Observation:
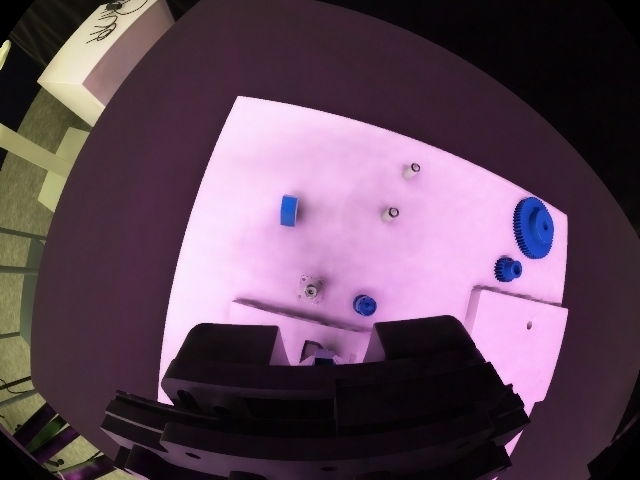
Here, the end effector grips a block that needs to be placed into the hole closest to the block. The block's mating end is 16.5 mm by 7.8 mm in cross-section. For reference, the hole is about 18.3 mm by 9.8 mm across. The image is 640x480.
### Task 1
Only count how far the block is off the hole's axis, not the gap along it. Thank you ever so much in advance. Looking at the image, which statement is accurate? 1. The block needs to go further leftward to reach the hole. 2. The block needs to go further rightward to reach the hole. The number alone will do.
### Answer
1
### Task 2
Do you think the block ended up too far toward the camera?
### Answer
No
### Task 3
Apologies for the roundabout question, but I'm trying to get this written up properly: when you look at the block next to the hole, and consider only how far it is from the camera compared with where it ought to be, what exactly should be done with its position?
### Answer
Move it closer to the camera
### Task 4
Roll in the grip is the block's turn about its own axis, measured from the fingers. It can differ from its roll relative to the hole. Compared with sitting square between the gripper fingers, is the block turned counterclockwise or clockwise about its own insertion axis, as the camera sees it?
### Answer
Clockwise
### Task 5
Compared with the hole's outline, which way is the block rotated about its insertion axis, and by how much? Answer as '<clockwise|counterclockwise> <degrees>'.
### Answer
counterclockwise 9.2
